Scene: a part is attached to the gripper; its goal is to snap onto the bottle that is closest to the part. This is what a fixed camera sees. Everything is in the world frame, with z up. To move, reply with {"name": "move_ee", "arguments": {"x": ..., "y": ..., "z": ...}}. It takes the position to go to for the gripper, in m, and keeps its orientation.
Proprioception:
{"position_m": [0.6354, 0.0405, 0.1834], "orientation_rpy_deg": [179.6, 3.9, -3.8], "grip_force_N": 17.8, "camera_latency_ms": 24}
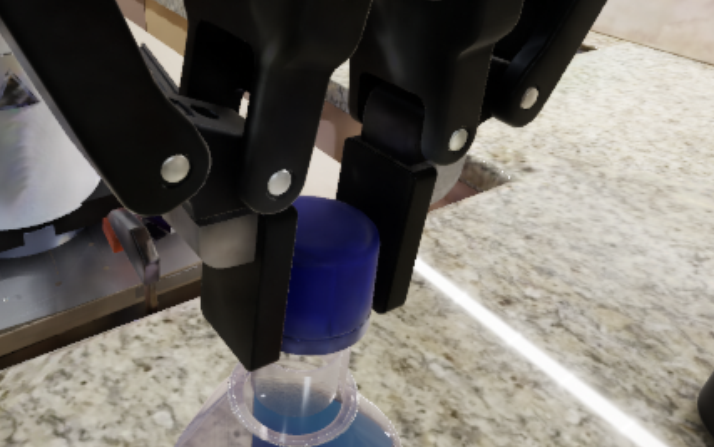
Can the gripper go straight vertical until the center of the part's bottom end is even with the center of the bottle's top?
{"name": "move_ee", "arguments": {"x": 0.6354, "y": 0.0405, "z": 0.1761}}

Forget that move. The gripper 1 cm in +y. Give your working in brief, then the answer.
Now at [0.6354, 0.0405, 0.1834]
Move by [0.0000, 0.0100, 0.0000]
x: 0.6354 + 0.0000 = 0.6354
y: 0.0405 + 0.0100 = 0.0505
z: 0.1834 + 0.0000 = 0.1834
=> {"name": "move_ee", "arguments": {"x": 0.6354, "y": 0.0505, "z": 0.1834}}
